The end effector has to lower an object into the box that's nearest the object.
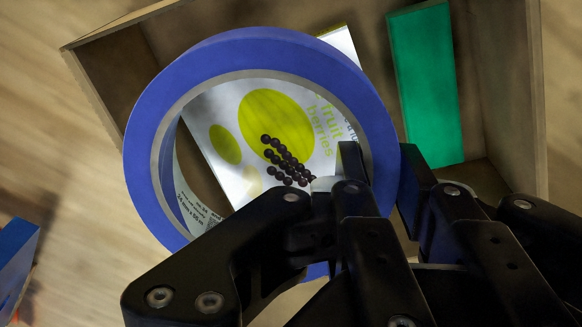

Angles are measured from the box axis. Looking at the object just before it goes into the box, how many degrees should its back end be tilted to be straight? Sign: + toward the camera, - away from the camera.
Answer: -4°
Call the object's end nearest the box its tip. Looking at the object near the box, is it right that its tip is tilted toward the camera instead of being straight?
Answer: No
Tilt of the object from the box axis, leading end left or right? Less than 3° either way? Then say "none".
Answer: none
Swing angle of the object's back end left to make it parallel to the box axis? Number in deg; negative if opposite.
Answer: 0
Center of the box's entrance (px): (329, 153)
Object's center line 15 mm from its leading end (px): (263, 168)
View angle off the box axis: 28°
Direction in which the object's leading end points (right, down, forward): [0.02, -0.43, 0.90]
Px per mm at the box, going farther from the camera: 2.1
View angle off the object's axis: 24°
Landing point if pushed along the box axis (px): (267, 148)
